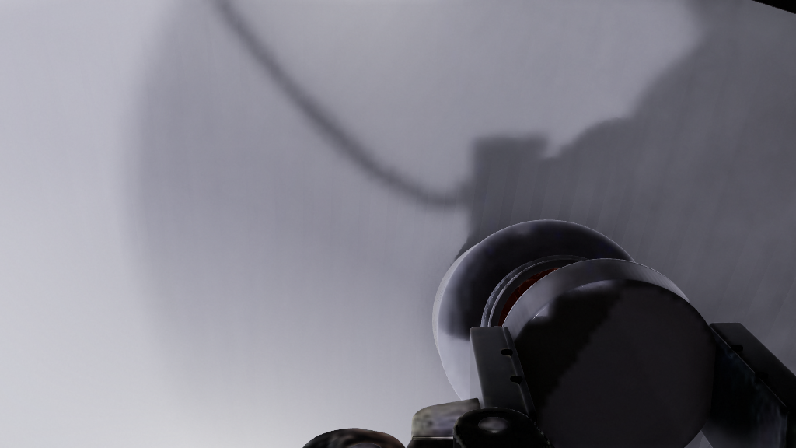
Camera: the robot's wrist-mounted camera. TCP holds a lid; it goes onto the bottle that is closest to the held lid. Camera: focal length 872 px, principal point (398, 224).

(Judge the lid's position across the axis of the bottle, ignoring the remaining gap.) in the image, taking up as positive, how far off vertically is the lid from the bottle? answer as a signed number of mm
-2 mm
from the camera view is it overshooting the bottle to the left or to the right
to the right
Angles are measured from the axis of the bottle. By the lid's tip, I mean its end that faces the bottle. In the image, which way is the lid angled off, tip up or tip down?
Tip up
